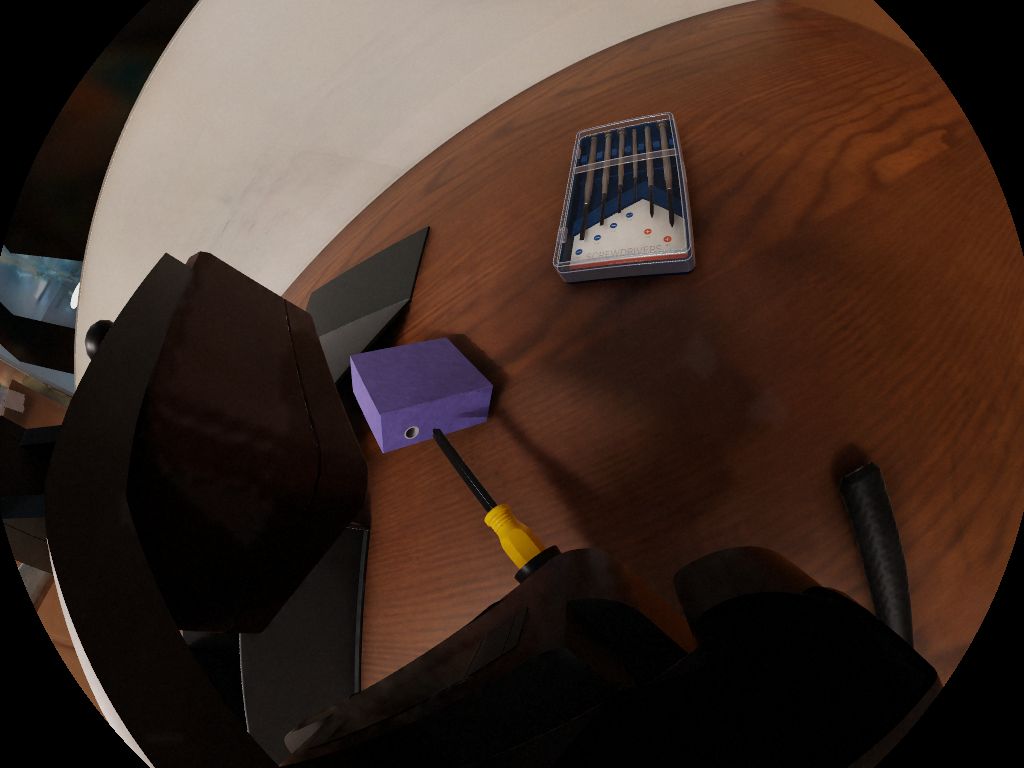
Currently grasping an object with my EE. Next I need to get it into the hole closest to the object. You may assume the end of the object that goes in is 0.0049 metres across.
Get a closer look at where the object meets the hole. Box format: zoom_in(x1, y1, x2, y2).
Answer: zoom_in(370, 360, 500, 490)
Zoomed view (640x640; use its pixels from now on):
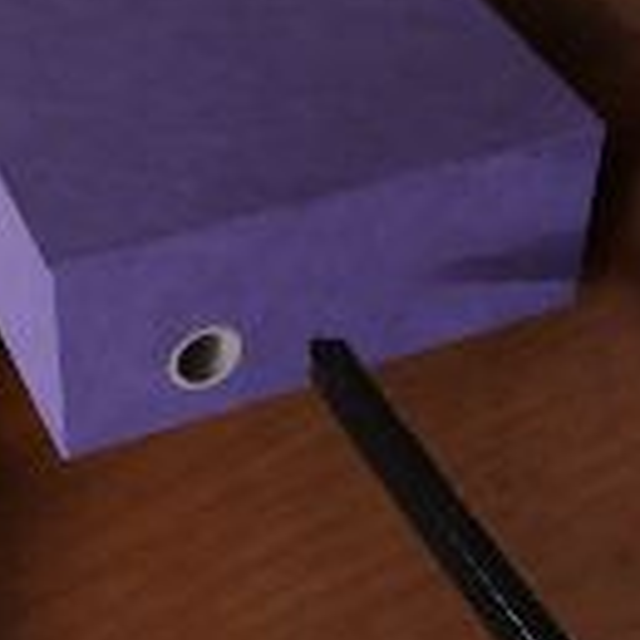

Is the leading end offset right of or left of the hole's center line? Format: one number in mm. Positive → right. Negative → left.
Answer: 9.0

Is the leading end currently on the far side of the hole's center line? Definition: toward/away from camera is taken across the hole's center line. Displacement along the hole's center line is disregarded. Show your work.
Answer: Leading end at (314, 342), hole at (205, 358)
Gap along the axis ≈ 8.7 mm
Pushed straight in, it lands at (272, 281)
Its miss has a component of 27.9 px towards the camera
Scale that way ≈ 7.4 px/mm
Offset = 27.9 / 7.4 = 3.8 mm
Answer: No

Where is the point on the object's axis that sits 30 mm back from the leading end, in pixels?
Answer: (494, 588)

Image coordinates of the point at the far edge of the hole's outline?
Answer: (217, 375)

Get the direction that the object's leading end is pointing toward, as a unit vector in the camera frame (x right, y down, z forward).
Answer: [-0.59, -0.57, 0.58]

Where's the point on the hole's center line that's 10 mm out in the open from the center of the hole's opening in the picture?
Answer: (250, 430)

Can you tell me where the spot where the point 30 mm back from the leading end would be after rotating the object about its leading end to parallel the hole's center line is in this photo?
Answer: (487, 584)
